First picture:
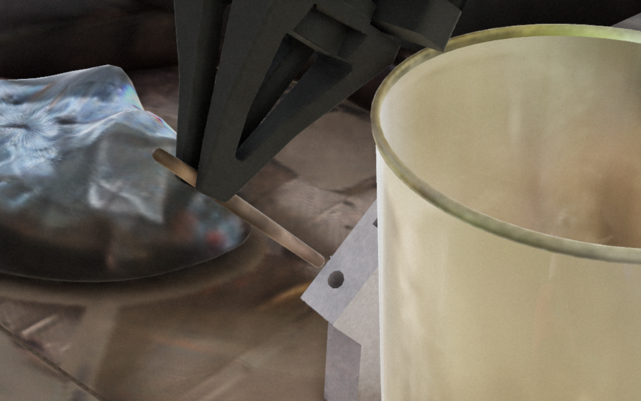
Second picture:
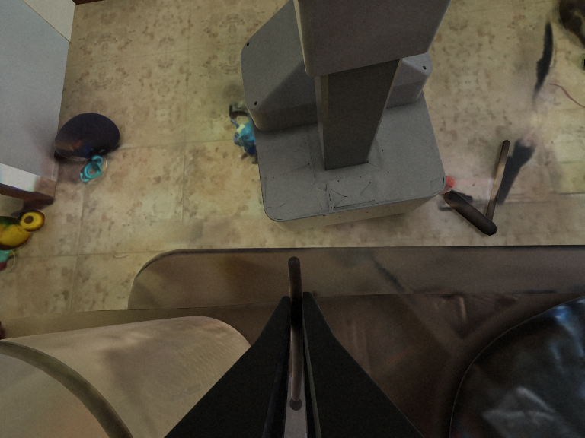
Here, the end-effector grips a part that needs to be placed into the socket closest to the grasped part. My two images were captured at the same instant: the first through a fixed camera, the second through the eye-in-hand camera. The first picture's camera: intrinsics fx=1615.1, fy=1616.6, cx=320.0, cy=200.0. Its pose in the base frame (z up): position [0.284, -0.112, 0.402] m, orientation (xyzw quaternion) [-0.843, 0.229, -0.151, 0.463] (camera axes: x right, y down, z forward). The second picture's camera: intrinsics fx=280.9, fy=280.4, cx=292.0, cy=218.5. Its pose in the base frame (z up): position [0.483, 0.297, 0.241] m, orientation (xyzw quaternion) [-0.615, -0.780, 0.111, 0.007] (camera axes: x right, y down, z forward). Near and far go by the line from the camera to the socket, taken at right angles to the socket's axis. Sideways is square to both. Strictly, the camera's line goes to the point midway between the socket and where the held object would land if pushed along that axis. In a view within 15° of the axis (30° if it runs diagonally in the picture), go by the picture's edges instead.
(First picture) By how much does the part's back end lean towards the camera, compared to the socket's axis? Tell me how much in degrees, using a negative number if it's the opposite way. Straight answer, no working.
0
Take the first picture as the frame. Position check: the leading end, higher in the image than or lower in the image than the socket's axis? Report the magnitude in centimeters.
higher, 0.18 cm
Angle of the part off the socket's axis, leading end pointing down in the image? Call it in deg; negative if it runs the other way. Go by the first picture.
-1
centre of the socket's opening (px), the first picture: (335, 279)
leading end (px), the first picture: (321, 263)
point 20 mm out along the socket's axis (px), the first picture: (308, 260)
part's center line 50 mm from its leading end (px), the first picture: (245, 212)
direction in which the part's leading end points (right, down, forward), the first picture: [0.52, 0.37, 0.77]
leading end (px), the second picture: (295, 397)
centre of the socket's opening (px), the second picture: (295, 403)
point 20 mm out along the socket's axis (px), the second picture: (295, 387)
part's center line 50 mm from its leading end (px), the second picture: (295, 345)
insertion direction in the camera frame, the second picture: [0.03, 0.82, 0.58]
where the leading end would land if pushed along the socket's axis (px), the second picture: (296, 407)
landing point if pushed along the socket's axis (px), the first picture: (337, 274)
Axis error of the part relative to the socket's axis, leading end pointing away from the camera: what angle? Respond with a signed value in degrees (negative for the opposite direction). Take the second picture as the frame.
-1
